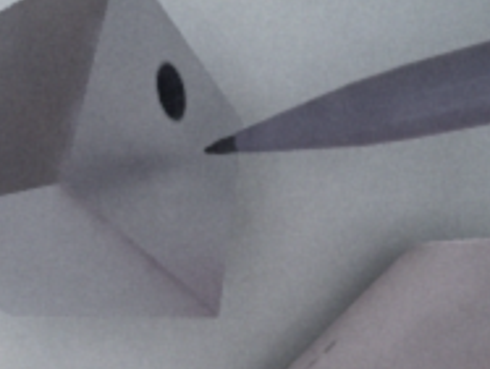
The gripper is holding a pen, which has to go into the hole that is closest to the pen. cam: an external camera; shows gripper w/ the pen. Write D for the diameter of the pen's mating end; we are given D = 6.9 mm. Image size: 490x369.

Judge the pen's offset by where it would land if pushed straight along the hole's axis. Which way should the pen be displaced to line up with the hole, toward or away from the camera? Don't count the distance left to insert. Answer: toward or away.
toward

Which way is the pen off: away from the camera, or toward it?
away

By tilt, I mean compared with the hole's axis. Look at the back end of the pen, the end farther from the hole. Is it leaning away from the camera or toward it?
Toward it

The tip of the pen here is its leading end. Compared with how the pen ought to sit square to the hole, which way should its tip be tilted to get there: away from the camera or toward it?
Toward it

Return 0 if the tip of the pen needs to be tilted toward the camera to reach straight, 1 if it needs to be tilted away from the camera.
0

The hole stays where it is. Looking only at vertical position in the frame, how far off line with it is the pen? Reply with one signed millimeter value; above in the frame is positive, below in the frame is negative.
-9 mm
